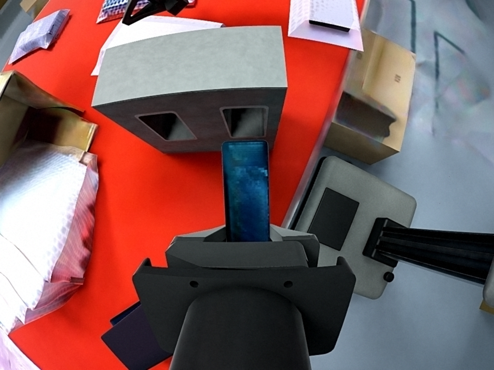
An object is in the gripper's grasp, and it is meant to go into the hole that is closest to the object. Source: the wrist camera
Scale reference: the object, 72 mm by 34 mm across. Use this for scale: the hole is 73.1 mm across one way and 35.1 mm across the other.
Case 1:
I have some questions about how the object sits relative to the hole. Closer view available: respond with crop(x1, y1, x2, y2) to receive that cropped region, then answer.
crop(120, 100, 340, 320)
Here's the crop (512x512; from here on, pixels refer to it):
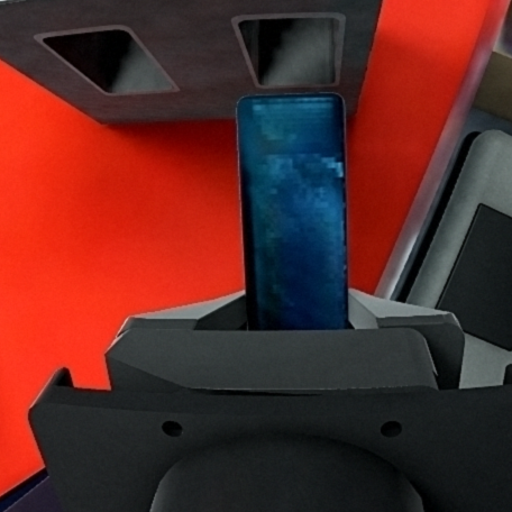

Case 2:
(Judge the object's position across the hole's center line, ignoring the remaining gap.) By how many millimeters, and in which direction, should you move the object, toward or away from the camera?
12.6 mm away from the camera

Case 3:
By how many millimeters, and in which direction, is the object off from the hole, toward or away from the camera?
12.6 mm toward the camera

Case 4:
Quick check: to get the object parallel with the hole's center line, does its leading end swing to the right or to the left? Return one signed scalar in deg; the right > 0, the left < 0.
+1

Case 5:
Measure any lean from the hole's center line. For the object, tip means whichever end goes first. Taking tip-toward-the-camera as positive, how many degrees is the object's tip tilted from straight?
15 degrees

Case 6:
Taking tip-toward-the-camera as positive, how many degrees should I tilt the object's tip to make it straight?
-15 degrees

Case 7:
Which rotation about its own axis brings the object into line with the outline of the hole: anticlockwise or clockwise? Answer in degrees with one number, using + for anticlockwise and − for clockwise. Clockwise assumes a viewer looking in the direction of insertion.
0

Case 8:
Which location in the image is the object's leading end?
(293, 96)

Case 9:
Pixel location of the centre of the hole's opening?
(293, 56)

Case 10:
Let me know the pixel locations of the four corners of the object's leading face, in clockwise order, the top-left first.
(237, 95), (342, 91), (334, 97), (259, 99)

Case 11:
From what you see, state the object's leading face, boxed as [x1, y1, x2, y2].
[237, 91, 342, 99]

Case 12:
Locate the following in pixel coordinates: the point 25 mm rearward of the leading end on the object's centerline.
(296, 163)

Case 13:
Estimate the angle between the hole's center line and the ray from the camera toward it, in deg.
69°

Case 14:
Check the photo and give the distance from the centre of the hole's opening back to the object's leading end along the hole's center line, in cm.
2.06 cm

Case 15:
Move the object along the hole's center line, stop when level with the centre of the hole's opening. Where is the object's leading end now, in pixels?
(293, 44)

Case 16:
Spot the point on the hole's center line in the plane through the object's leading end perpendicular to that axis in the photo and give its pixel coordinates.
(293, 105)
